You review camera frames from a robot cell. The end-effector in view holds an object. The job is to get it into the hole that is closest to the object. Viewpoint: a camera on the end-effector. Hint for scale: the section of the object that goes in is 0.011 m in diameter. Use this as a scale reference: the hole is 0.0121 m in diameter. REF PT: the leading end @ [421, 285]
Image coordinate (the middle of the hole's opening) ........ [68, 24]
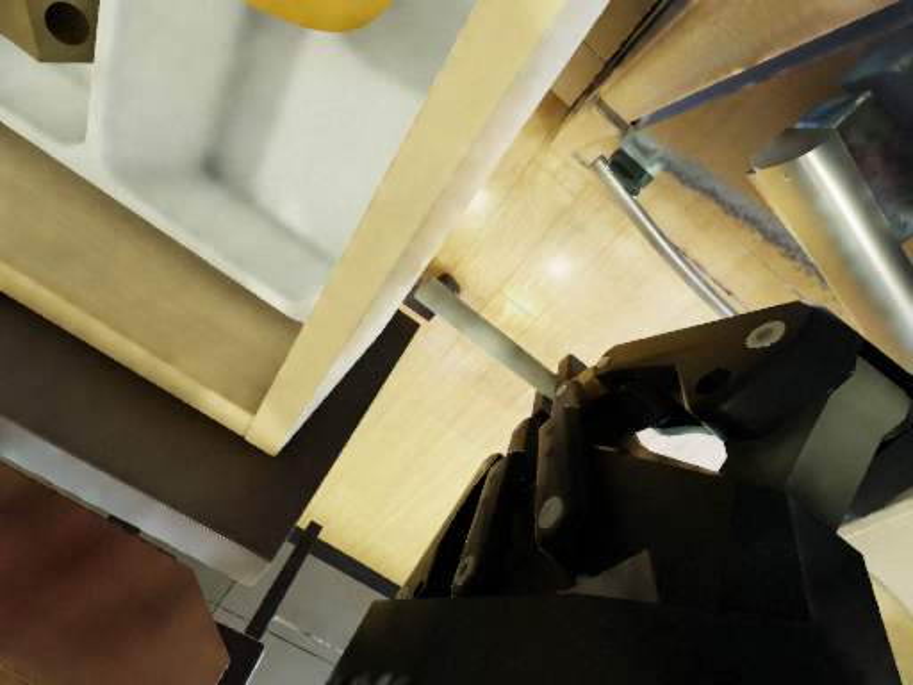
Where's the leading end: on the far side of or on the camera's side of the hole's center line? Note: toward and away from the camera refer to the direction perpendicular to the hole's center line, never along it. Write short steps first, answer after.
Leading end at [421, 285], hole at [68, 24]
Gap along the axis ≈ 137.6 mm
Pushed straight in, it lands at [81, 17]
Its miss has a component of 7.5 px away from the camera
Scale that way ≈ 4.05 px/mm
Offset = 7.5 / 4.05 = 1.9 mm
Answer: Far side

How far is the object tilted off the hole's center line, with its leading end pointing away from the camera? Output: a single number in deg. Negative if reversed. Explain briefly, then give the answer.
If it were straight, the object would be seen about 89° from end-on
It's seen about 85° from end-on
Its back end leans 89 - 85 = 4° towards the camera, so its leading end points away from the camera
Answer: +4

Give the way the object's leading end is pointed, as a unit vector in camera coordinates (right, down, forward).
[-0.79, -0.61, -0.10]

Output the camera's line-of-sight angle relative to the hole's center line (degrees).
43
